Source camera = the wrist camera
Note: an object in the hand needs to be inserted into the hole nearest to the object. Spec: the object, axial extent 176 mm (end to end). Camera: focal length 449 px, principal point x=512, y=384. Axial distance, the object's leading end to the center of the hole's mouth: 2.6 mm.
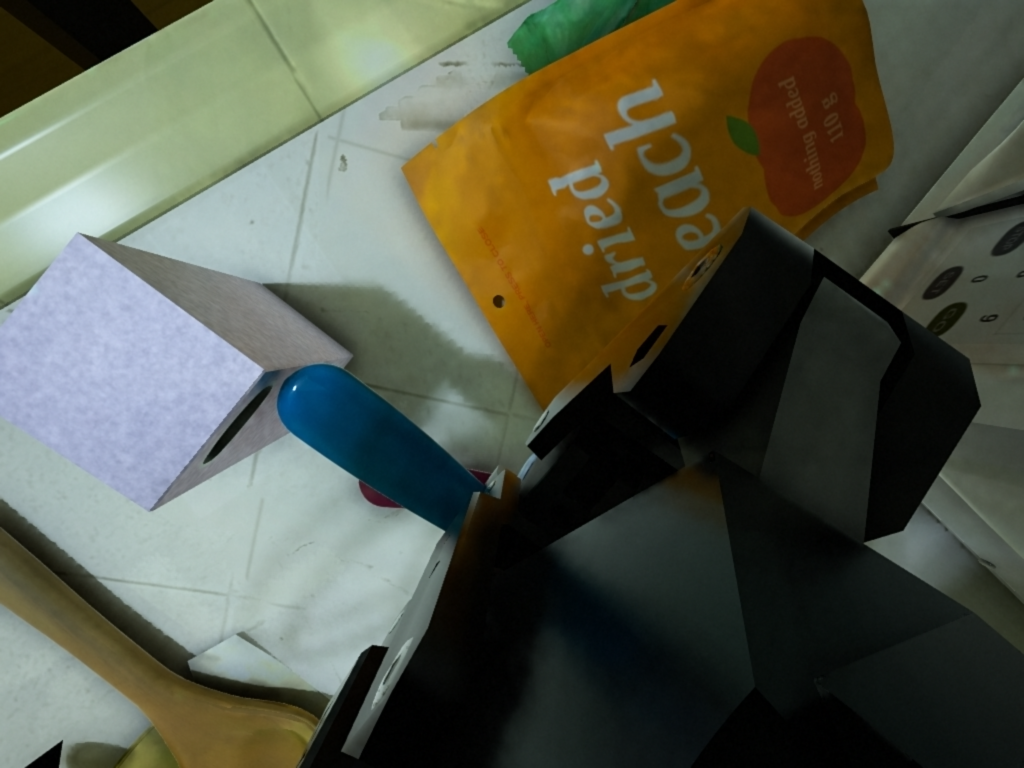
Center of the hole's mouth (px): x=238, y=424
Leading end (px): x=287, y=379
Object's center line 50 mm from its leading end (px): x=433, y=486
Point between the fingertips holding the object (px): x=499, y=525
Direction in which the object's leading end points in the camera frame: [-0.76, -0.63, -0.18]
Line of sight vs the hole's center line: 78°
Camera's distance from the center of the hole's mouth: 14.3 cm
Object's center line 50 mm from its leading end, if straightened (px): x=433, y=487
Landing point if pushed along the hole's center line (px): x=279, y=373
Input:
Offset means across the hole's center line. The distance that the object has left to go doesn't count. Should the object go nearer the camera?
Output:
No
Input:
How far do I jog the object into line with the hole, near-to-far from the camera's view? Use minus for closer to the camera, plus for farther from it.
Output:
+6.5 mm
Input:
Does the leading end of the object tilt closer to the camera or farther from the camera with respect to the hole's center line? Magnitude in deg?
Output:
Closer, 1°
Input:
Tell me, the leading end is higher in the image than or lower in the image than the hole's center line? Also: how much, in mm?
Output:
Higher, 16.7 mm
